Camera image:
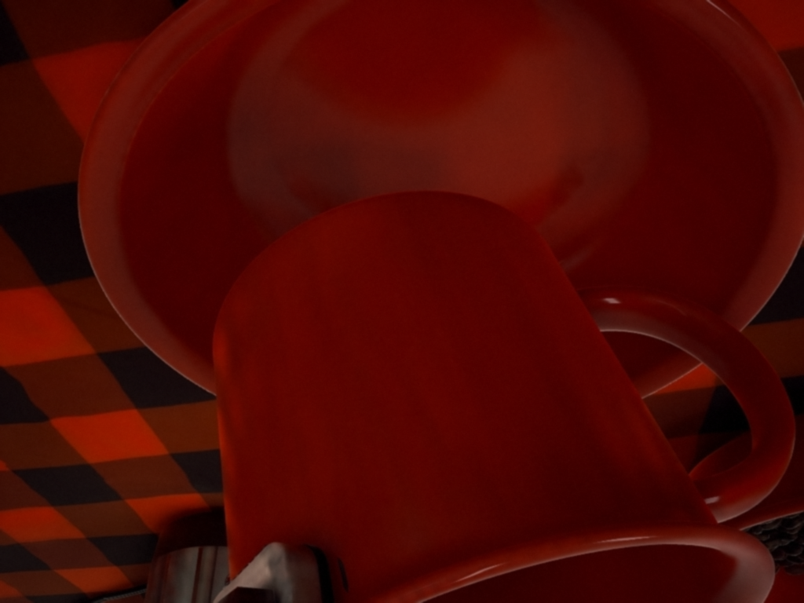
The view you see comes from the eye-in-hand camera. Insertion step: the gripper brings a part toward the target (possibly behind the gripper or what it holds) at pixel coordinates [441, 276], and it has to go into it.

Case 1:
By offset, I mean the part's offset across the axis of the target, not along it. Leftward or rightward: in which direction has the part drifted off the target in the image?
Leftward

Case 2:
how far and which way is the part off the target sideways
13 mm left

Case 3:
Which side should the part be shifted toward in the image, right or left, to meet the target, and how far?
Right, 13 mm

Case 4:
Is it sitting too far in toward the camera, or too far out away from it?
Too far out away from it

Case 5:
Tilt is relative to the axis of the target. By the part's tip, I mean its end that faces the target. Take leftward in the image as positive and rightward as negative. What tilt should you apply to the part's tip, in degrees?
-14°

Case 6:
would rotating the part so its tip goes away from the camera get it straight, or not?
no

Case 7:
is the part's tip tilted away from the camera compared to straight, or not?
yes
